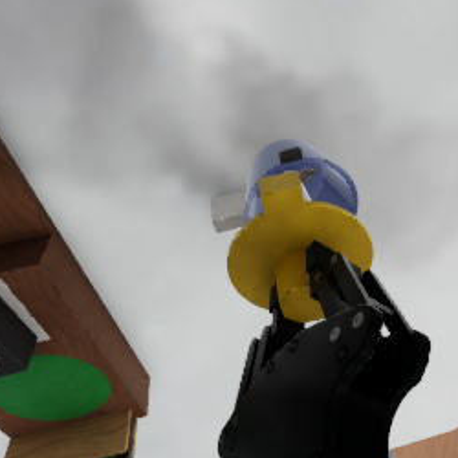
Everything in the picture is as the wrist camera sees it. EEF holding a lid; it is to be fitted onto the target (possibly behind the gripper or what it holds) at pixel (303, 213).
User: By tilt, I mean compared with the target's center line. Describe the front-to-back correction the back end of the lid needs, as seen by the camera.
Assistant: Leaning toward the camera
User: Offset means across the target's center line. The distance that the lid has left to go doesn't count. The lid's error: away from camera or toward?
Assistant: Toward the camera.
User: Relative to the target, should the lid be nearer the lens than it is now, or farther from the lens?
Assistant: Farther
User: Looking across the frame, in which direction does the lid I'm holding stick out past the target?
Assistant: To the left.
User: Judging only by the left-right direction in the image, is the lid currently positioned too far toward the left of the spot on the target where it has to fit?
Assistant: Yes
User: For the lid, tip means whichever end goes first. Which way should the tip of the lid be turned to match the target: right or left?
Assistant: Left
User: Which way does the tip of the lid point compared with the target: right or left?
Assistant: Right
